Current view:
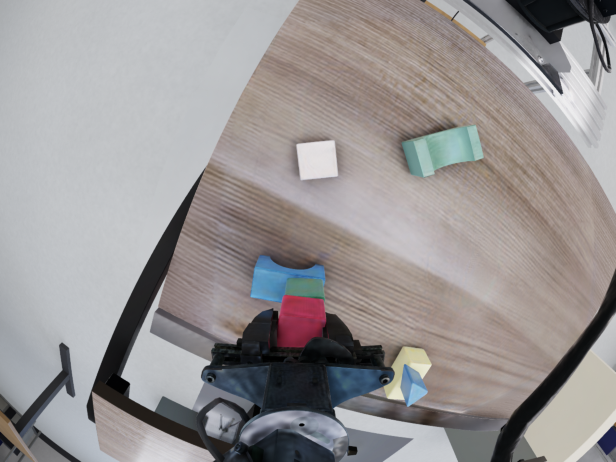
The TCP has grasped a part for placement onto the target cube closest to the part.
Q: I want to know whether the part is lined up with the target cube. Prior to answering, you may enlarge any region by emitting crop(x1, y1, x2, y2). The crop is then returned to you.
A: crop(230, 280, 330, 380)
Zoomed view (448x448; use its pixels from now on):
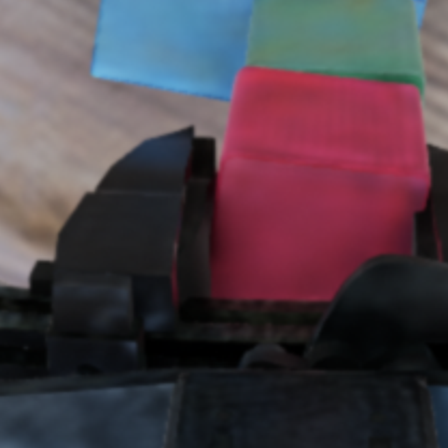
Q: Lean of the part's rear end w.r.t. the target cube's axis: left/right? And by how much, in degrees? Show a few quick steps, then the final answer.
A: Leading end at (315, 153)
20 mm back along its center line: (314, 218)
If it were straight, that would be at (313, 224)
The difference has a component of 1.6 px right
At about 6.69 px/mm, that's 1.6 / 6.69 = 0.2 mm
Its rear end leans asin(0.2 / 20) = 1° that way, so its leading end points left
Answer: 1 degree right
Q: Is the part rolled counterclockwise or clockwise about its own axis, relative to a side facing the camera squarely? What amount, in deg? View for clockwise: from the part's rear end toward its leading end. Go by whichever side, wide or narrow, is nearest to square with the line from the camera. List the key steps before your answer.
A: Across its leading end, its midline runs from (226, 140) to (405, 164)
Square to the camera, that would run from (225, 150) to (406, 154)
So it's rolled about 7° clockwise
Answer: 7 degrees clockwise
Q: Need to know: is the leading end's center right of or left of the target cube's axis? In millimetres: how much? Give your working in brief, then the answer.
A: Leading end at (315, 153), target cube at (331, 147)
Gap along the axis ≈ 1.6 mm
Pushed straight on, it lands at (316, 148)
Its miss has a component of 15.0 px left
Scale that way ≈ 6.07 px/mm
Offset = 15.0 / 6.07 = 2.5 mm
Answer: 2.5 mm left
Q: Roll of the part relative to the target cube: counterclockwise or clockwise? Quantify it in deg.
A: 6 degrees clockwise
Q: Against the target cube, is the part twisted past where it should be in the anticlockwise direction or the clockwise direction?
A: clockwise
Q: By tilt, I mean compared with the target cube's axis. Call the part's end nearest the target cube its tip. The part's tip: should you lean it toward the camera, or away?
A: toward
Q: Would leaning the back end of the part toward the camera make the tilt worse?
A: Yes
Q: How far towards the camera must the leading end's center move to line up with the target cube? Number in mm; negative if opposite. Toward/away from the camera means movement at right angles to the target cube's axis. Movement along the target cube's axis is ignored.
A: 0.2
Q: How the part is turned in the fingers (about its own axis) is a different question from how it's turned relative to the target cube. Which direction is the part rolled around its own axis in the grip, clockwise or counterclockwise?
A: Clockwise
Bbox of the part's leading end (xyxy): [215, 58, 421, 239]
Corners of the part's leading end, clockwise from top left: (237, 58), (421, 82), (389, 239), (215, 217)
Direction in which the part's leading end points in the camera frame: [-0.02, -0.21, 0.98]
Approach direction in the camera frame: [0.00, -0.27, 0.96]
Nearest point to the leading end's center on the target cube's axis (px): (331, 152)
